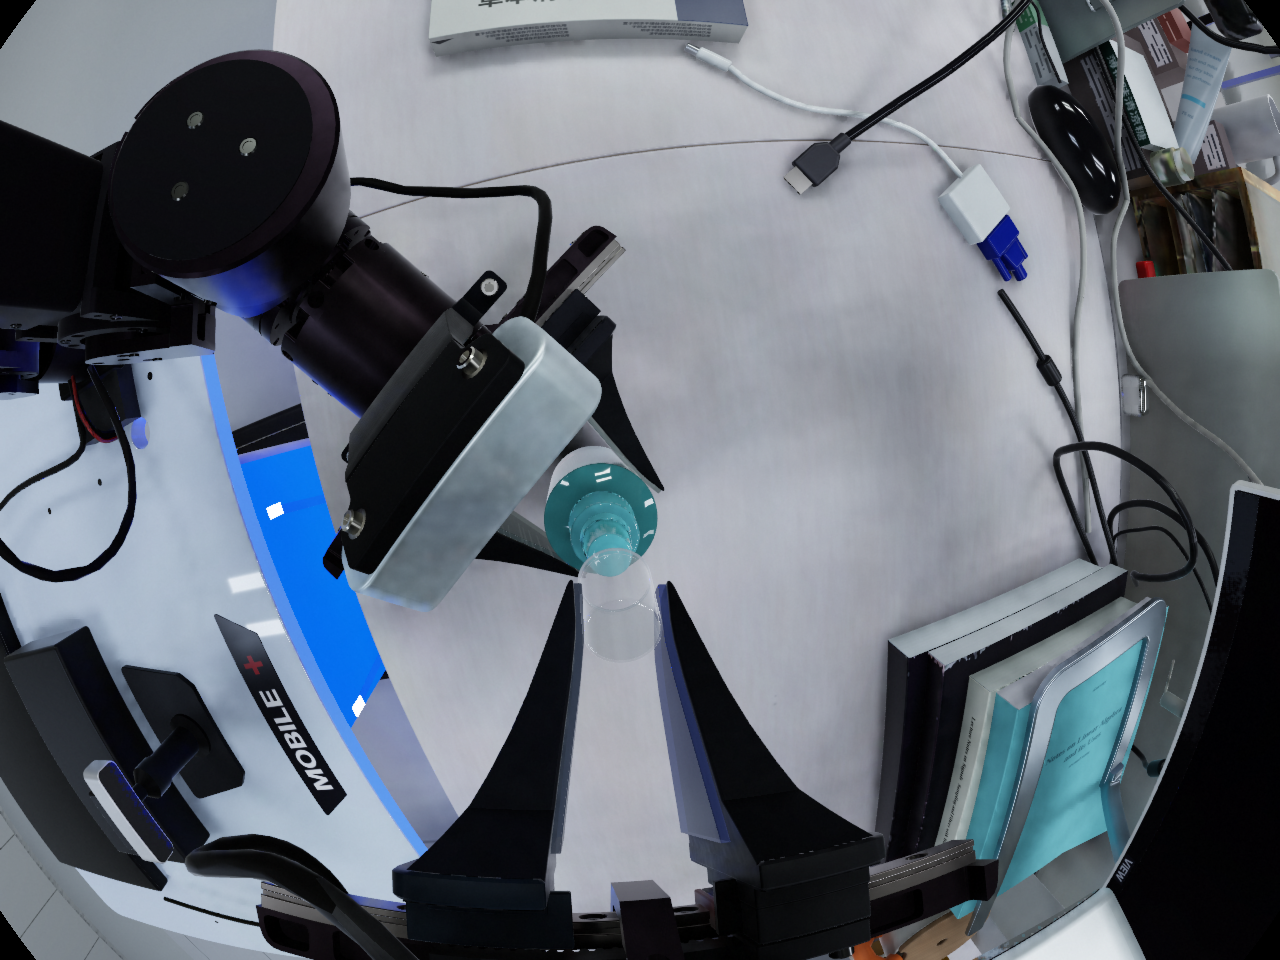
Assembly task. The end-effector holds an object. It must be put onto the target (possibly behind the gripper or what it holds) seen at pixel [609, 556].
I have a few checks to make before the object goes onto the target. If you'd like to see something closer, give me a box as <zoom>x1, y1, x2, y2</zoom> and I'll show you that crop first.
<zoom>570, 510, 710, 650</zoom>
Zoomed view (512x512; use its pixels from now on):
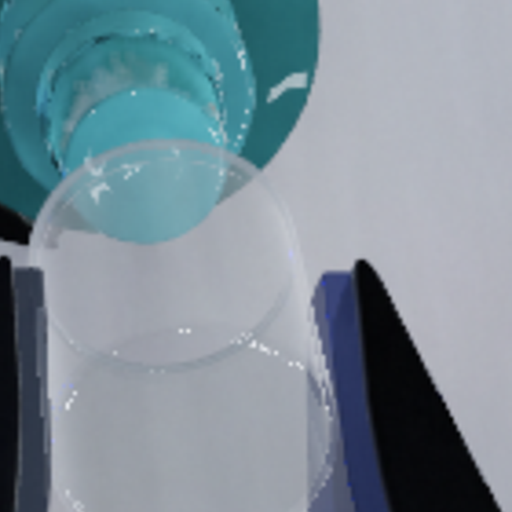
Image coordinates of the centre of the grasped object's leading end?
(163, 258)
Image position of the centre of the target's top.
(145, 169)
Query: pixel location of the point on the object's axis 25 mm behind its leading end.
(193, 449)
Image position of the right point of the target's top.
(228, 152)
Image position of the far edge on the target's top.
(162, 245)
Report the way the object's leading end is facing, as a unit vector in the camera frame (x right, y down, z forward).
[-0.12, -0.33, 0.94]
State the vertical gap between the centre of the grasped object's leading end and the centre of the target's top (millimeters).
22.8 mm
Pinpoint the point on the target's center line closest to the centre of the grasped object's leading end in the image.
(165, 262)
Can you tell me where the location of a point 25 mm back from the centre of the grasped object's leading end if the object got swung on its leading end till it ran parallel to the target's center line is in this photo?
(192, 396)
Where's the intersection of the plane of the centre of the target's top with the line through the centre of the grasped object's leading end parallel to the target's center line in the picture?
(144, 165)
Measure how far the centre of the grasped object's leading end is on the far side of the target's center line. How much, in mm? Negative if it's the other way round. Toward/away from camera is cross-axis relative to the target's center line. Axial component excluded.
-0.4
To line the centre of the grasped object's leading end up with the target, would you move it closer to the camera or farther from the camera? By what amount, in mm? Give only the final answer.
Farther, 0.4 mm
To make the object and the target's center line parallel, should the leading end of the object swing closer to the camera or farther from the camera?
Farther
